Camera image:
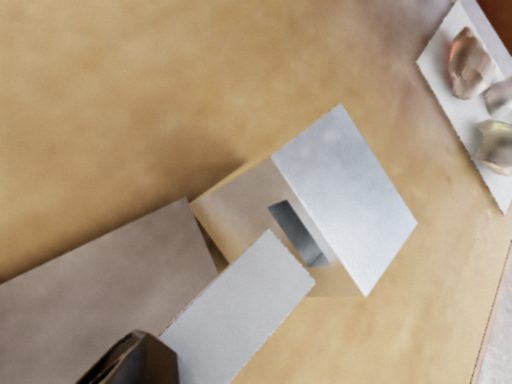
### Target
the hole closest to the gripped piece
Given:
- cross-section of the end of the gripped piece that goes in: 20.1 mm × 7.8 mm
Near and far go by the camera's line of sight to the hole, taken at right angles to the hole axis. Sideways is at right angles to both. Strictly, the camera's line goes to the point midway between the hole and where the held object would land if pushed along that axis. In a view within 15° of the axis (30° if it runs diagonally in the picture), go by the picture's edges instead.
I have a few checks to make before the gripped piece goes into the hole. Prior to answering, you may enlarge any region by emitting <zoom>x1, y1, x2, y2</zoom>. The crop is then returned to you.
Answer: <zoom>140, 110, 390, 360</zoom>
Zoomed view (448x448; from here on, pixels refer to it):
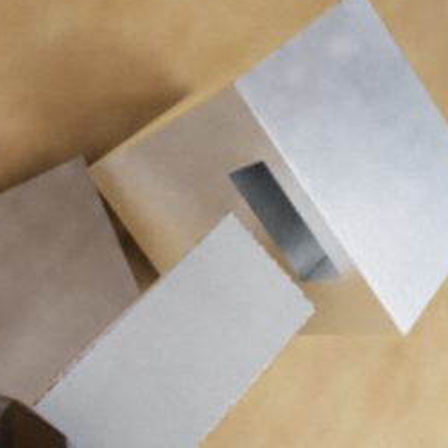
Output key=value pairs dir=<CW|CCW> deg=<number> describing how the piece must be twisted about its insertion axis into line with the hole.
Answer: dir=CW deg=12.9
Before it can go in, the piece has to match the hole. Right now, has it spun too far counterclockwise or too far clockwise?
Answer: counterclockwise
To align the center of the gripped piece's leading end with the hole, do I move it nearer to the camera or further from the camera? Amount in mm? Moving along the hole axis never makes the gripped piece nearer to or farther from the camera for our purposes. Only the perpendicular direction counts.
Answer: Nearer, 4.1 mm
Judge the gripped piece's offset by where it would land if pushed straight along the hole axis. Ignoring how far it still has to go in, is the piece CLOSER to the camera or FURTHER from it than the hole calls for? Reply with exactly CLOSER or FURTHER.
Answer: FURTHER
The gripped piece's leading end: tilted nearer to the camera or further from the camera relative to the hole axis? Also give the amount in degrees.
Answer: Nearer, 9.2°
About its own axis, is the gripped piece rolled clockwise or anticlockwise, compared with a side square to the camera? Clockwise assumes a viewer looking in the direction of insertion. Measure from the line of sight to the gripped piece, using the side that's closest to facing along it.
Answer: Clockwise
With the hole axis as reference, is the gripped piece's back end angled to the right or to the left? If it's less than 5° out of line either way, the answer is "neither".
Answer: neither
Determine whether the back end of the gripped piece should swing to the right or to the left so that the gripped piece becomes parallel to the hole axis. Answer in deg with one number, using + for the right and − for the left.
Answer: 0.1
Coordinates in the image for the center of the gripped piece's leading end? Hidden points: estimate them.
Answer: [265, 261]
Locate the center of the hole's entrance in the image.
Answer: [283, 224]
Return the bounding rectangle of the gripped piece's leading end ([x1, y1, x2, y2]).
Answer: [216, 209, 319, 311]
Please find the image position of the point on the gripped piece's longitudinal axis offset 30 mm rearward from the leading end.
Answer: [127, 404]
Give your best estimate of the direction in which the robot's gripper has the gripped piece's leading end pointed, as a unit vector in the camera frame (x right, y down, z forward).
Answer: [0.68, -0.59, 0.43]
